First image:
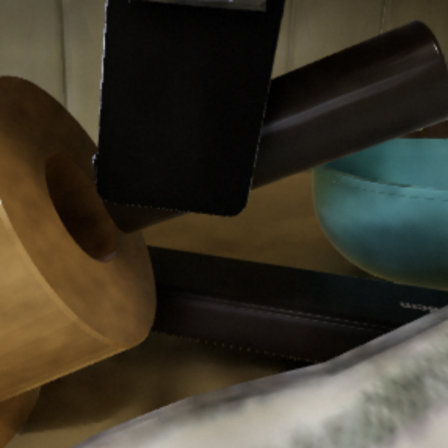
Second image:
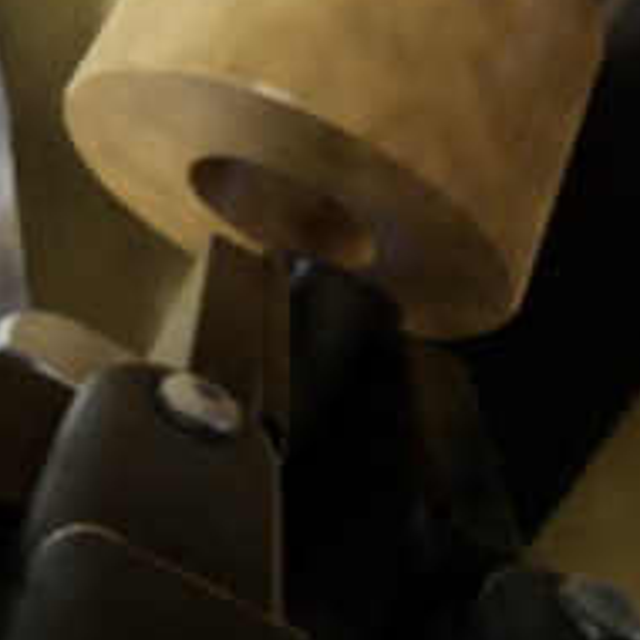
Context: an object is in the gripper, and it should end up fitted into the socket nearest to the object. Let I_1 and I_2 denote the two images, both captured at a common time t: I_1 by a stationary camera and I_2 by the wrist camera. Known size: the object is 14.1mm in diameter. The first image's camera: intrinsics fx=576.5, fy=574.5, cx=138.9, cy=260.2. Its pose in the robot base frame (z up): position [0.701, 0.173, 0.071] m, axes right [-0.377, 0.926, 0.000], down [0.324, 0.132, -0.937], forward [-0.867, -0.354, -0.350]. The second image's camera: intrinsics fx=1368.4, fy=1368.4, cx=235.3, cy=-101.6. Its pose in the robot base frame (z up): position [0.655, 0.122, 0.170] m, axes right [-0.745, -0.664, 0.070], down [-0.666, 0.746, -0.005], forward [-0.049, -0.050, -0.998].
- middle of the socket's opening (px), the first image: (82, 207)
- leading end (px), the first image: (108, 195)
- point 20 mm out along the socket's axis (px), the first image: (201, 144)
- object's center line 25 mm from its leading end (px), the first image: (259, 137)
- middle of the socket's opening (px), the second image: (279, 213)
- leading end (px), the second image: (338, 276)
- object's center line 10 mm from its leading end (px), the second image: (294, 383)
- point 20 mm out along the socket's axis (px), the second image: (182, 426)
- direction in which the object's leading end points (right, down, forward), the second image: [0.41, -0.80, 0.43]
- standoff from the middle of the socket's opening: 1.9 mm
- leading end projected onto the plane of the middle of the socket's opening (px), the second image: (346, 257)
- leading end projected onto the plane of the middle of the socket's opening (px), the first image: (98, 200)
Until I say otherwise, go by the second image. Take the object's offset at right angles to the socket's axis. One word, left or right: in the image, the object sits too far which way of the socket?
right
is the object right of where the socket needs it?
yes
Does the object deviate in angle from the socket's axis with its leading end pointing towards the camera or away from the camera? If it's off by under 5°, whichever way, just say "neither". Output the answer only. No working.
towards
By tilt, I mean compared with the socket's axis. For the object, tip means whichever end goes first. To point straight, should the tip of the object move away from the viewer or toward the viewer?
away
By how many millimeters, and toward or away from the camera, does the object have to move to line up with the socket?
2.7 mm toward the camera.
